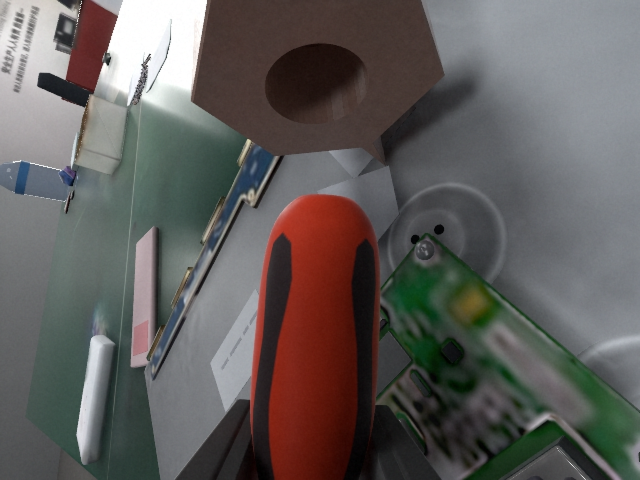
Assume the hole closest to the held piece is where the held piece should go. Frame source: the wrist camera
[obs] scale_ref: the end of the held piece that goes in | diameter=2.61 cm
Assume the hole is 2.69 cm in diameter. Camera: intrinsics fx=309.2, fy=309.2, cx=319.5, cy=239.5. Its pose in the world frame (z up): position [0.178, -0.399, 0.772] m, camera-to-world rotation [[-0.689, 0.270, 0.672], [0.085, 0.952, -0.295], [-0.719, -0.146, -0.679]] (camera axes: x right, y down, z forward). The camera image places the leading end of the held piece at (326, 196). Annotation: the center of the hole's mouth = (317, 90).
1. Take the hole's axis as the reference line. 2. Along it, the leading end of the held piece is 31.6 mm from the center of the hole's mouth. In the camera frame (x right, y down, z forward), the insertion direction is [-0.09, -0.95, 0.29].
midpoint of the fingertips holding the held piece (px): (310, 454)
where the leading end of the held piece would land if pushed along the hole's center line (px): (314, 82)
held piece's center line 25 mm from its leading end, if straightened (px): (337, 311)
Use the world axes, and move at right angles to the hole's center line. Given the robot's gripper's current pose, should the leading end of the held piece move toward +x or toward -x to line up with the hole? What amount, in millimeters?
1 mm +x
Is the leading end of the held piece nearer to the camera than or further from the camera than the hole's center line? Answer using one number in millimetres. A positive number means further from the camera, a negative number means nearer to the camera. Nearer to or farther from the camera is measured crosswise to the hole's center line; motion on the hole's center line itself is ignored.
-3
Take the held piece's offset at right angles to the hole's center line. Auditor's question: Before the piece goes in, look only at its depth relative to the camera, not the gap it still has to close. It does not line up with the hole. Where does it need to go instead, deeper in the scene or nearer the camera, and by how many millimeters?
Deeper in the scene, 3 mm
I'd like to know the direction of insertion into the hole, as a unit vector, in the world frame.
[0.00, -1.00, 0.00]
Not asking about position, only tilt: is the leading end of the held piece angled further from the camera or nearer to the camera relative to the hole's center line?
nearer
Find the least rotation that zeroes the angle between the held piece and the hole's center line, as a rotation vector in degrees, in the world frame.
[3, 0, 15]
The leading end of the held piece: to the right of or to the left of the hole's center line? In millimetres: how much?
0 mm
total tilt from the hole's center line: 15 degrees
